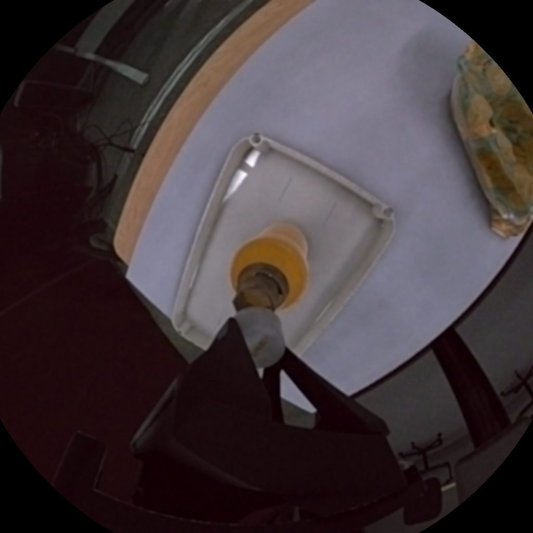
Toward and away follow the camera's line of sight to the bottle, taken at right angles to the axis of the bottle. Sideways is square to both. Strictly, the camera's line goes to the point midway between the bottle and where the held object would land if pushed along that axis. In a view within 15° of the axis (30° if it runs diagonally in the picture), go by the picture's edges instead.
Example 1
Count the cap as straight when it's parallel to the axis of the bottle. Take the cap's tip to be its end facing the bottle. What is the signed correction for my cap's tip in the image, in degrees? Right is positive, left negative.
15°
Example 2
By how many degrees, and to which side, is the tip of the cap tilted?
15° to the left
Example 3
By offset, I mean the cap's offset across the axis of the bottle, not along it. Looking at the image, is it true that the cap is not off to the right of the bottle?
No
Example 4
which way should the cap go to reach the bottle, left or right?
left
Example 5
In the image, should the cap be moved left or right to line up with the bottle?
Left
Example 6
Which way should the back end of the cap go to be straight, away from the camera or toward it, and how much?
Away from the camera, 8 degrees.
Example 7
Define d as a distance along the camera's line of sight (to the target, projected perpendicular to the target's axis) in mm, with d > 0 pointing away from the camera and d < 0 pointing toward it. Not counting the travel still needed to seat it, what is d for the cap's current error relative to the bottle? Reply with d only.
11
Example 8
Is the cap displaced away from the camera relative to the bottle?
Yes
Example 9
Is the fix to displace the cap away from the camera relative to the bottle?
No
